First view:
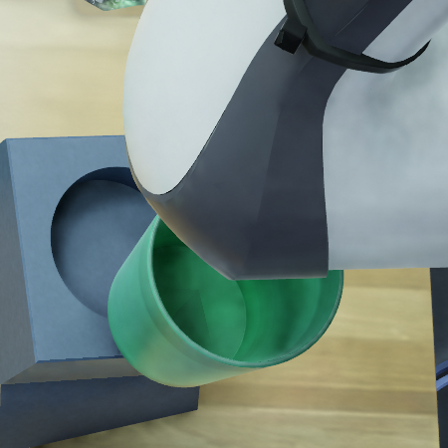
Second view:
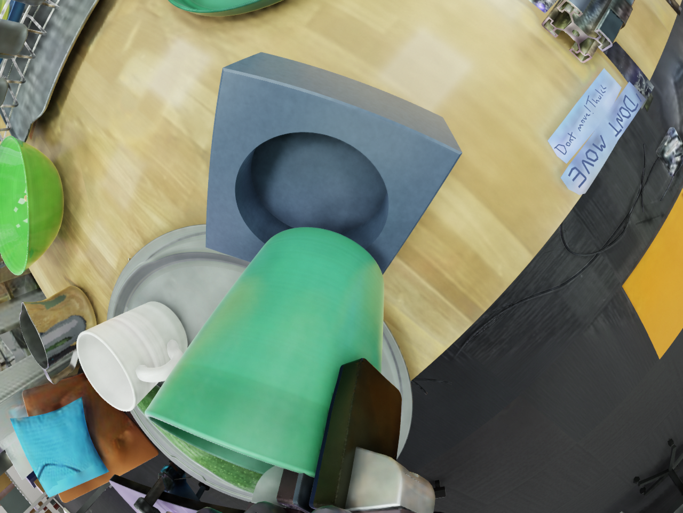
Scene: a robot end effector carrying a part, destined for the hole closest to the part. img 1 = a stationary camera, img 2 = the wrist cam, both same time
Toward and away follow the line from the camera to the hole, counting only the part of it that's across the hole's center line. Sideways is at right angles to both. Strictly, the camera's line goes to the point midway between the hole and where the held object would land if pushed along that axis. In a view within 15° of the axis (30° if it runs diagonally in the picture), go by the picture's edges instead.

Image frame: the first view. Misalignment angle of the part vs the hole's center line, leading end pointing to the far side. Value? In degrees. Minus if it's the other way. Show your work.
Leading end at [178, 314]
50 mm back along its center line: [218, 286]
If it were straight, that would be at [231, 283]
The difference has a component of 12.4 px to the near side
At about 2.4 px/mm, that's 12.4 / 2.4 = 5.2 mm
Its rear end leans asin(5.2 / 50) = 6° that way, so its leading end points to the far side
=> 6
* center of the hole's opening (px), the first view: [125, 244]
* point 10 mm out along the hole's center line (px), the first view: [135, 237]
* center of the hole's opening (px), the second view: [309, 206]
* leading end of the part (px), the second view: [320, 276]
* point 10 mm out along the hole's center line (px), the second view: [303, 221]
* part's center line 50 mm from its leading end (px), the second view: [285, 376]
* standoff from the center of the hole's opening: 6.4 mm
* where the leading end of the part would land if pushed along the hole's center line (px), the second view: [322, 266]
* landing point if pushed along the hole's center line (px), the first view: [171, 318]
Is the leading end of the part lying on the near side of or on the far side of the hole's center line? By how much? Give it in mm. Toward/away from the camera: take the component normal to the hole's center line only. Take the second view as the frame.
far side, 31.3 mm
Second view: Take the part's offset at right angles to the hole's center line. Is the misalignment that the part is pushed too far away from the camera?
Yes
